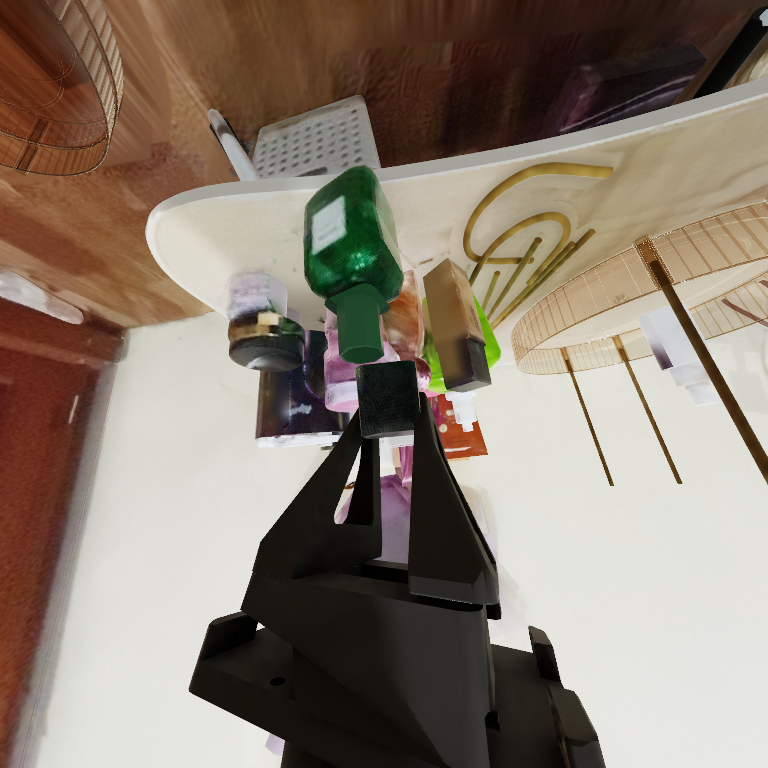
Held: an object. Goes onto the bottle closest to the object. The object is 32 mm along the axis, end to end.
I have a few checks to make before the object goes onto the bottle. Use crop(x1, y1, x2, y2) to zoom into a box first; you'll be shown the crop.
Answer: crop(300, 300, 440, 440)
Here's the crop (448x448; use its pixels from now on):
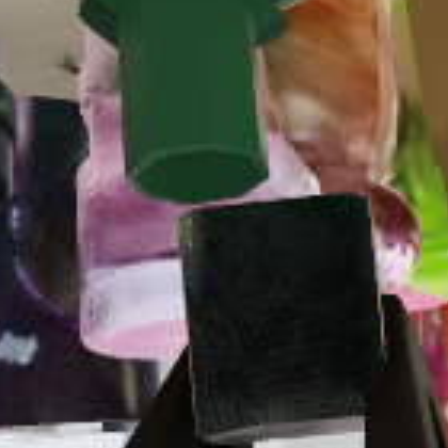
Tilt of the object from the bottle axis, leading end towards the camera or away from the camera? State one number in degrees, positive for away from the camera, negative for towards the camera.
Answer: 1
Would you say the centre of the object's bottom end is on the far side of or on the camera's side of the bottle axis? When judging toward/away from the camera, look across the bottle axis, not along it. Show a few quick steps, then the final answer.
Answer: Leading end at (276, 233), bottle at (199, 177)
Gap along the axis ≈ 9.4 mm
Pushed straight on, it lands at (270, 181)
Its miss has a component of 10.3 px away from the camera
Scale that way ≈ 2.47 px/mm
Offset = 10.3 / 2.47 = 4.2 mm
Answer: Far side
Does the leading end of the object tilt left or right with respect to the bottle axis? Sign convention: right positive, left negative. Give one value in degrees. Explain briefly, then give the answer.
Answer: Leading end at (276, 233)
30 mm back along its center line: (294, 417)
If it were straight, that would be at (296, 417)
The difference has a component of 2.9 px left
At about 6.53 px/mm, that's 2.9 / 6.53 = 0.4 mm
Its back end leans asin(0.4 / 30) = 1° that way, so its leading end points right
Answer: 1
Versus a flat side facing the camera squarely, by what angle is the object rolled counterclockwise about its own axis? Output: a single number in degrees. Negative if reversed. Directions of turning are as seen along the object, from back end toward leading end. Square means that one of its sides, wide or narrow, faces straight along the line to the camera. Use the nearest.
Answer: 1
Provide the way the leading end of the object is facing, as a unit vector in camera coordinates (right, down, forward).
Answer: [-0.09, -0.95, 0.30]
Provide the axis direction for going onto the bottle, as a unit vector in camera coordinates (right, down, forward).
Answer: [-0.10, -0.95, 0.29]
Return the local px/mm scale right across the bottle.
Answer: 6.2
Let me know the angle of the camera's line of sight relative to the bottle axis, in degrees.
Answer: 66°
